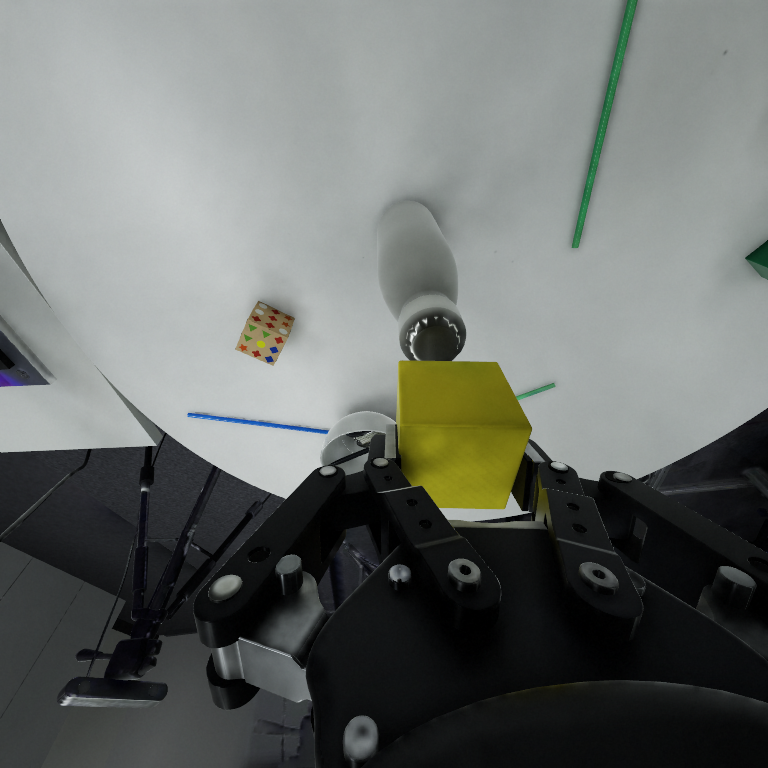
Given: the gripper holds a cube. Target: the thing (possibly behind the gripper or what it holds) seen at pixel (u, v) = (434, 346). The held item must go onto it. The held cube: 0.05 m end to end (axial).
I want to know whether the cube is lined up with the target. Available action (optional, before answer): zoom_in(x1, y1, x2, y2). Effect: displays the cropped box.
zoom_in(270, 310, 500, 540)
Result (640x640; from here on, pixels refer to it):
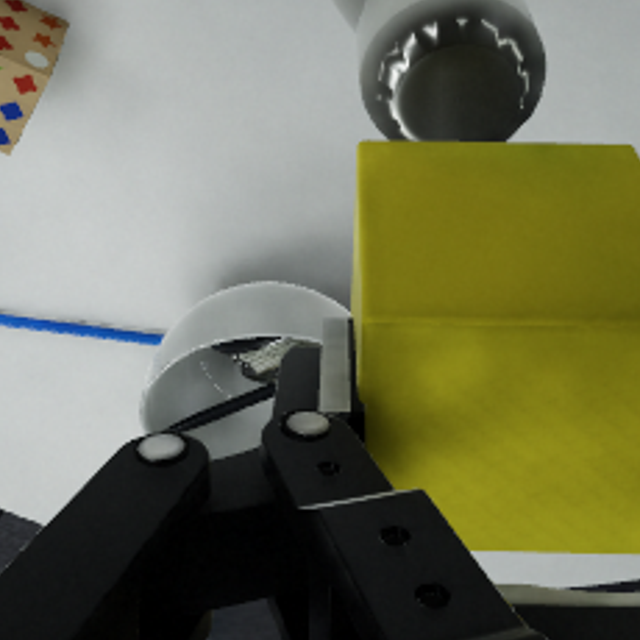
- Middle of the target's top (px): (457, 100)
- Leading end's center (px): (481, 250)
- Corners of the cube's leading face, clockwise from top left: (356, 136), (634, 140), (588, 347), (349, 343)
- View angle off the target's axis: 34.4°
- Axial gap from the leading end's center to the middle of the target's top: 42 mm
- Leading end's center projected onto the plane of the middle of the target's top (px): (452, 125)
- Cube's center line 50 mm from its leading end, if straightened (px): (532, 473)
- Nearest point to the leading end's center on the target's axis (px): (488, 223)
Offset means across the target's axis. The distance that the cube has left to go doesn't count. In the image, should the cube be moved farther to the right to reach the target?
Yes
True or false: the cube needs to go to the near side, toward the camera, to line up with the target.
True
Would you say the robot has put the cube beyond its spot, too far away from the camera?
Yes
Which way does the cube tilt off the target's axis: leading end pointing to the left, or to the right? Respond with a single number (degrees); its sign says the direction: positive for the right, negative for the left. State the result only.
0.5
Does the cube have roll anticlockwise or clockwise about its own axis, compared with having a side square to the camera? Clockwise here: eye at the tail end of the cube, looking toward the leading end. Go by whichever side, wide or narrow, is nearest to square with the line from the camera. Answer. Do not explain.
Clockwise
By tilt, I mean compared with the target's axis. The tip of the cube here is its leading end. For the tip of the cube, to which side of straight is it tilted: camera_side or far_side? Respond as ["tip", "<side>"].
["tip", "far_side"]
